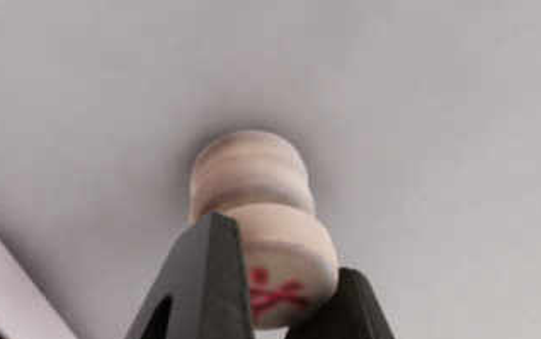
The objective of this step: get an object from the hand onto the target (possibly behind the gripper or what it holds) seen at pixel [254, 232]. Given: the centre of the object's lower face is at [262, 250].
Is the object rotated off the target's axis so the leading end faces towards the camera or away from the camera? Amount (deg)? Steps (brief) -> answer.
If it were straight, the object would be seen about 48° from end-on
It's seen about 47° from end-on
Its back end leans 48 - 47 = 1° towards the camera, so its leading end points away from the camera
Final answer: Away, 1°

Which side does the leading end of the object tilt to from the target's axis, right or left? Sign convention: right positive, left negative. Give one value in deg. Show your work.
Leading end at [262, 250]
10 mm back along its center line: [265, 292]
If it were straight, that would be at [268, 292]
The difference has a component of 2.6 px left
At about 5.66 px/mm, that's 2.6 / 5.66 = 0.5 mm
Its back end leans asin(0.5 / 10) = 3° that way, so its leading end points right
Final answer: 3

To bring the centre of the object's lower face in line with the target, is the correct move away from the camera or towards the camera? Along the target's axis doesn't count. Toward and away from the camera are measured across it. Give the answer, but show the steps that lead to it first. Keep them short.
Leading end at [262, 250], target at [254, 232]
Gap along the axis ≈ 11.0 mm
Pushed straight on, it lands at [256, 210]
Its miss has a component of 21.2 px towards the camera
Scale that way ≈ 3.46 px/mm
Offset = 21.2 / 3.46 = 6.1 mm
Final answer: Away

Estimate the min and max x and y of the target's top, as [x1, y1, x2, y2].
[193, 186, 314, 272]

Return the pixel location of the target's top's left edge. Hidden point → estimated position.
[193, 241]

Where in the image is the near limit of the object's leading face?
[255, 199]

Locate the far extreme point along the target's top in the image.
[260, 271]

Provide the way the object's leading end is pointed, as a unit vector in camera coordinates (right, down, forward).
[-0.06, -0.74, 0.67]

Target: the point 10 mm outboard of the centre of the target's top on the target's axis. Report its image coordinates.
[259, 268]
